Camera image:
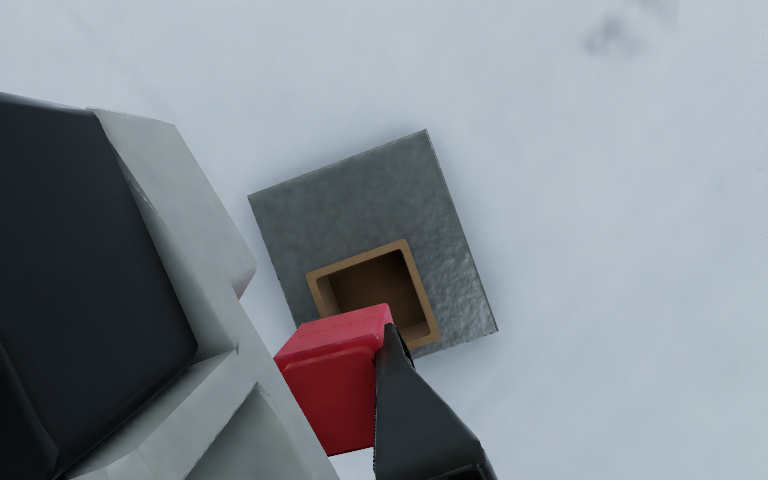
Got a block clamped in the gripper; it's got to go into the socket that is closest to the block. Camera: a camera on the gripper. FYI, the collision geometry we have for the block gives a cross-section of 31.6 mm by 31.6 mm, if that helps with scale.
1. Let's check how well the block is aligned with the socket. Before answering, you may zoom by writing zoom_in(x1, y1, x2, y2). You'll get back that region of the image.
zoom_in(210, 150, 540, 480)
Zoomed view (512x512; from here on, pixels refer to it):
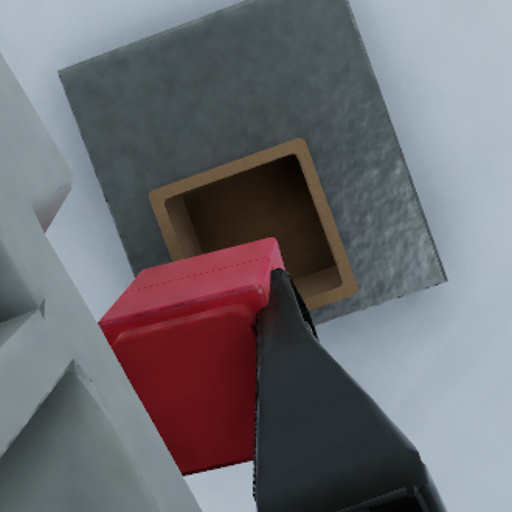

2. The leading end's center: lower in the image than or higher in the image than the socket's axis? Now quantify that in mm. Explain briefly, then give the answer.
Leading end at (225, 321), socket at (253, 242)
Gap along the axis ≈ 23.6 mm
Pushed straight in, it lands at (235, 293)
Its miss has a component of 51.3 px down in the image
Scale that way ≈ 3.97 px/mm
Offset = 51.3 / 3.97 = 12.9 mm
Answer: Lower, 12.9 mm

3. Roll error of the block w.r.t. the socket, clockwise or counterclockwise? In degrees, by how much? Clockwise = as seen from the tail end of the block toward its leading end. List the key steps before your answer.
Across its leading end, its midline runs from (158, 337) to (294, 304)
Matched to the socket, that would run from (160, 342) to (292, 298)
So it's rolled about 5° clockwise
Answer: Clockwise, 5°

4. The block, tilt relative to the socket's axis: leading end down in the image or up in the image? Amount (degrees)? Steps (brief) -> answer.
Leading end at (225, 321)
30 mm back along its center line: (205, 373)
If it were straight, that would be at (209, 367)
The difference has a component of 6.1 px down in the image
At about 5.25 px/mm, that's 6.1 / 5.25 = 1.2 mm
Its tail end leans asin(1.2 / 30) = 2° that way, so its leading end points up in the image
Answer: Up, 2°

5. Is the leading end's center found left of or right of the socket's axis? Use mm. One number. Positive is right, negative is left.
-4.3

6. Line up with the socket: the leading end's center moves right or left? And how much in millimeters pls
Right, 4.3 mm

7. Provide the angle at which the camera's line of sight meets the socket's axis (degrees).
12°

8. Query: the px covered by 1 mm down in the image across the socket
4.0

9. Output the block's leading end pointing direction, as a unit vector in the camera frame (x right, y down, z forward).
[0.08, -0.11, 0.99]
